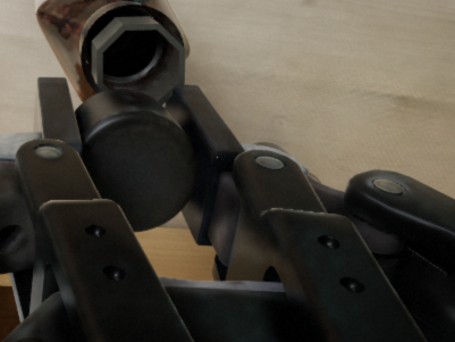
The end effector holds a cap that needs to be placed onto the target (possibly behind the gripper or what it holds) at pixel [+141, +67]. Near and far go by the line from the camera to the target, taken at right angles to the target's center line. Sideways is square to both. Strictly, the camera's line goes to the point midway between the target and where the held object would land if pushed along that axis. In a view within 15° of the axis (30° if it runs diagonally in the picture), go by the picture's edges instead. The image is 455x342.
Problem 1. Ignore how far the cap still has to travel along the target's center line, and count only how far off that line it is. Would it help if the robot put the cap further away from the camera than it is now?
No
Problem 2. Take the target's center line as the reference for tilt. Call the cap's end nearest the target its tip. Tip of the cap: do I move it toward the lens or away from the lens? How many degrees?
Away from the lens, 4.5°
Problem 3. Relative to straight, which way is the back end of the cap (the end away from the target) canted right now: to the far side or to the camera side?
Far side
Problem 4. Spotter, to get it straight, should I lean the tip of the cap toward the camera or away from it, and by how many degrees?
Away from the camera, 4.5°
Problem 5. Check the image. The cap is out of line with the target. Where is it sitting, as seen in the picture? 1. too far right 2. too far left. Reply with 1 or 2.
2
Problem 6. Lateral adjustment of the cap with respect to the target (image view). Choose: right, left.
Right
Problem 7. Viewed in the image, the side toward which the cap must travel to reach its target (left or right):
Right
